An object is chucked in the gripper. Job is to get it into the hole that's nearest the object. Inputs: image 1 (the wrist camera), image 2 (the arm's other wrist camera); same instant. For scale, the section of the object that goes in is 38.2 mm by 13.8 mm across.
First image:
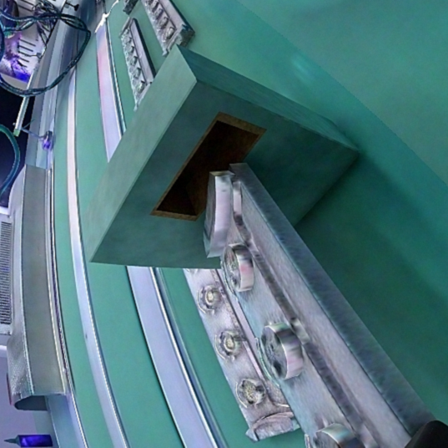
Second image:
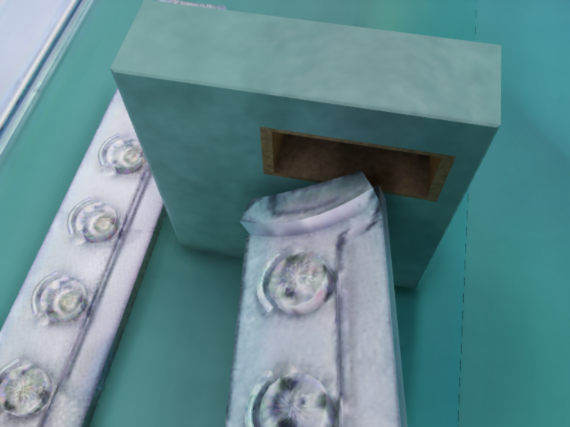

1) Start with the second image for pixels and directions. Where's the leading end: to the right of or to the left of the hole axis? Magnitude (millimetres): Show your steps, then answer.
Leading end at (313, 200), hole at (352, 165)
Gap along the axis ≈ 5.5 mm
Pushed straight in, it lands at (316, 184)
Its miss has a component of 31.4 px left
Scale that way ≈ 3.62 px/mm
Offset = 31.4 / 3.62 = 8.7 mm
So: 8.7 mm left

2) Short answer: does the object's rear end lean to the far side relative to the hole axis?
no

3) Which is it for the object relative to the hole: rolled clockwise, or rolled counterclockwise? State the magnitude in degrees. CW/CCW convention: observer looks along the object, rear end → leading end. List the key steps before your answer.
Across its leading end, its midline runs from (252, 215) to (378, 183)
Matched to the hole, that would run from (245, 198) to (380, 203)
So it's rolled about 24° counterclockwise
So: 24 deg counterclockwise

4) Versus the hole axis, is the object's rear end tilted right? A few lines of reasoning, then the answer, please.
Leading end at (313, 200)
50 mm back along its center line: (310, 368)
If it were straight, that would be at (276, 376)
The difference has a component of 32.4 px right
At about 4.35 px/mm, that's 32.4 / 4.35 = 7.4 mm
Its rear end leans asin(7.4 / 50) = 9° that way, so its leading end points left
So: yes

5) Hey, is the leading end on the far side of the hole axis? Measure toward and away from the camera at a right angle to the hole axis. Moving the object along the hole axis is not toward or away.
yes

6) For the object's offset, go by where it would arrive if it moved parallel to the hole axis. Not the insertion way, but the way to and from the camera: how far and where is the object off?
12.2 mm too far from the camera
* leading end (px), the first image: (222, 207)
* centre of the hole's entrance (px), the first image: (205, 174)
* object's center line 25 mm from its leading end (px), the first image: (246, 252)
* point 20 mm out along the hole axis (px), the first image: (225, 217)
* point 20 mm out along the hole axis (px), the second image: (340, 230)
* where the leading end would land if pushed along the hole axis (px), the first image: (217, 196)
